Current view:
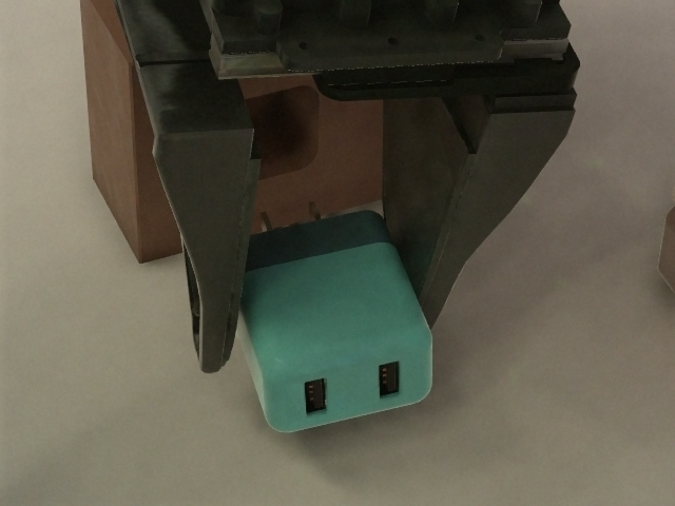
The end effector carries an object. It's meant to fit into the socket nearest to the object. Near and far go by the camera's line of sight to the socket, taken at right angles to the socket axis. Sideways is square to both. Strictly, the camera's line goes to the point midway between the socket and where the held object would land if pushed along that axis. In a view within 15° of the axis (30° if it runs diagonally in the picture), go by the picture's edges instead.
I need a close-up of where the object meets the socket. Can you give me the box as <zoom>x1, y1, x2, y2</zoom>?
<zoom>100, 70, 520, 490</zoom>
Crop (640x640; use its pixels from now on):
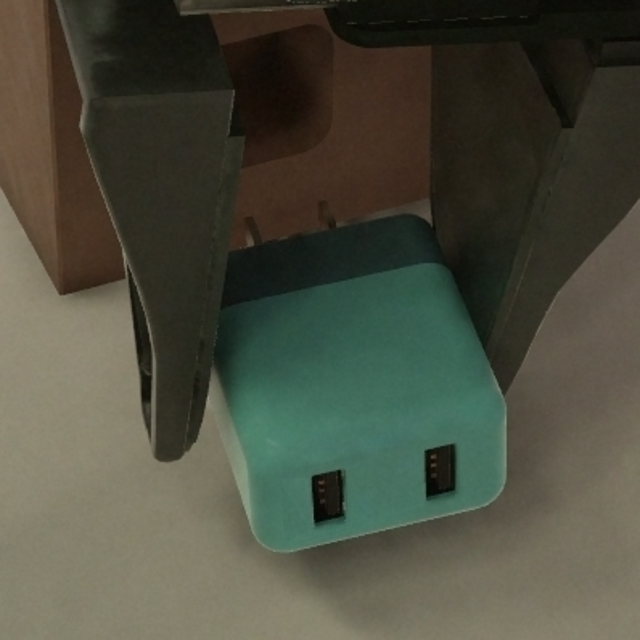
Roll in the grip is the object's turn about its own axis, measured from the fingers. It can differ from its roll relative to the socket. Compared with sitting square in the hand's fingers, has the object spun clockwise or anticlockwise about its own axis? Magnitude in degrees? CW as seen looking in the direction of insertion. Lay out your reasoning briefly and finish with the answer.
Across its leading end, its midline runs from [243, 225] to [326, 207]
Square in the fingers, that would run from [244, 219] to [325, 214]
So it's rolled about 12° anticlockwise
Final answer: Anticlockwise, 12°
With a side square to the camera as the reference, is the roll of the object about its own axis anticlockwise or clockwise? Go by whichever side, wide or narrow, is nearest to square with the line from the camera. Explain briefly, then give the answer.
Across its leading end, its midline runs from [243, 225] to [326, 207]
Square to the camera, that would run from [245, 231] to [325, 201]
So it's rolled about 12° clockwise
Final answer: Clockwise
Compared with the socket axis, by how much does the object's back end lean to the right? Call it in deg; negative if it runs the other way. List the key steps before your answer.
Leading end at [285, 216]
50 mm back along its center line: [365, 433]
If it were straight, that would be at [408, 408]
The difference has a component of 49.3 px to the left
At about 6.41 px/mm, that's 49.3 / 6.41 = 7.7 mm
Its back end leans asin(7.7 / 50) = 9° that way, so its leading end points to the right
Final answer: -9
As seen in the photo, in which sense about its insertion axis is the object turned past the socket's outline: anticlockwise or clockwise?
anticlockwise
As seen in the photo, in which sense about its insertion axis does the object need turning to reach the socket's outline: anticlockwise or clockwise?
clockwise
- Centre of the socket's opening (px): [218, 111]
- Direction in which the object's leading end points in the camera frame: [-0.27, -0.69, 0.67]
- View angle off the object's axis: 46°
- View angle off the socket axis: 43°
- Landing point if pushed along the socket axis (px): [218, 112]
